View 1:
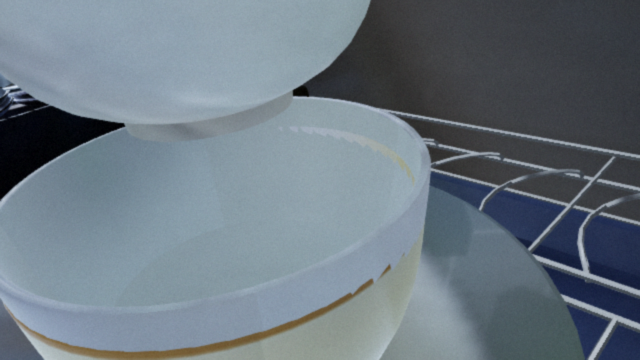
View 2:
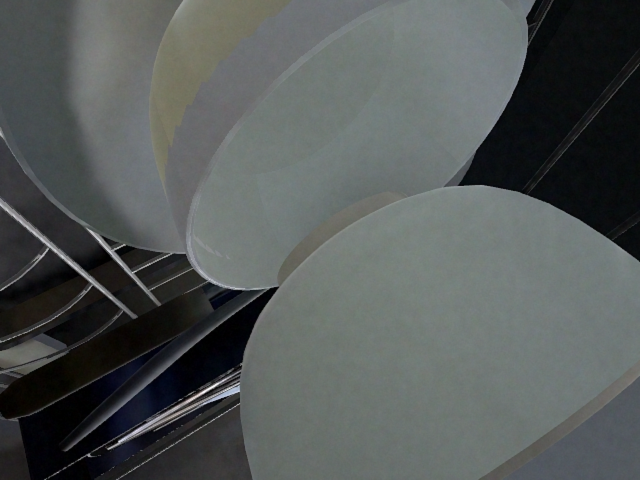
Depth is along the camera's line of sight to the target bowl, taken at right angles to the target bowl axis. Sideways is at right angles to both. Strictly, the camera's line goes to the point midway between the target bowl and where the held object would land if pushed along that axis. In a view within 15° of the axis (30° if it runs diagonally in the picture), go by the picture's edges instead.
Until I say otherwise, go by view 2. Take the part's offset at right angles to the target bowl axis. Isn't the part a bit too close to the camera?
No

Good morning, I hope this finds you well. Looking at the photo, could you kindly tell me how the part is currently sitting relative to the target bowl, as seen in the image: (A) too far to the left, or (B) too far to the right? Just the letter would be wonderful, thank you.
A
